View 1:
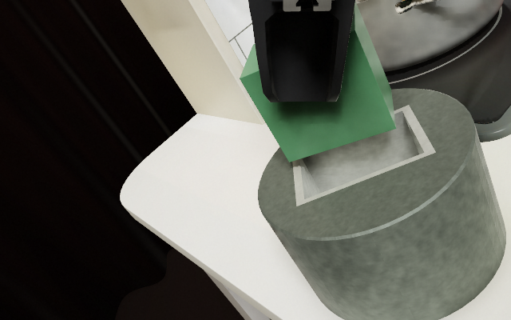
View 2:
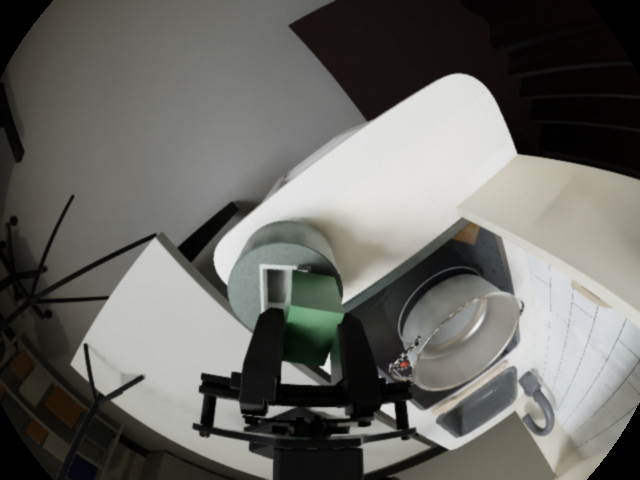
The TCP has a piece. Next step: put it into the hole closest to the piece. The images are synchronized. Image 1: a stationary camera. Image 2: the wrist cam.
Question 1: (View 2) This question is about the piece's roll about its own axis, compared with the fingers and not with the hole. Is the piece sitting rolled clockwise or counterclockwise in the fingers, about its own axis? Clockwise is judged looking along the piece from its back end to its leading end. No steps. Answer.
Clockwise
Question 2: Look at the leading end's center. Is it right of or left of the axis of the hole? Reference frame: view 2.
Right
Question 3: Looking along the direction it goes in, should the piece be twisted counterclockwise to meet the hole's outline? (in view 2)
Yes.
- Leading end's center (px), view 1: (340,125)
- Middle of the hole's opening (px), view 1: (355,153)
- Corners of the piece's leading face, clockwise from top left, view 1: (296,122), (391,88), (396,128), (289,162)
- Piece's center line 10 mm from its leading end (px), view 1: (329,103)
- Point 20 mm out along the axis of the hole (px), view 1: (332,106)
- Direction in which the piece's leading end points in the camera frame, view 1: [0.47, 0.74, 0.49]
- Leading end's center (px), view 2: (306,299)
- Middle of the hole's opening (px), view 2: (284,297)
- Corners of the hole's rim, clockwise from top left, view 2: (262,268), (307,270), (304,321), (264,320)
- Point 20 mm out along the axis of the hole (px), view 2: (283,316)
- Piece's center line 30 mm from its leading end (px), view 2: (308,331)
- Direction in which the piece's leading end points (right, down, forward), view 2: [-0.08, -0.34, 0.94]
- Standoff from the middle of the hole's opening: 4.3 mm
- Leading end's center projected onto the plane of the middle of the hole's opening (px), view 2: (306,296)
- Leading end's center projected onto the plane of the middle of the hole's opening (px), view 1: (345,134)
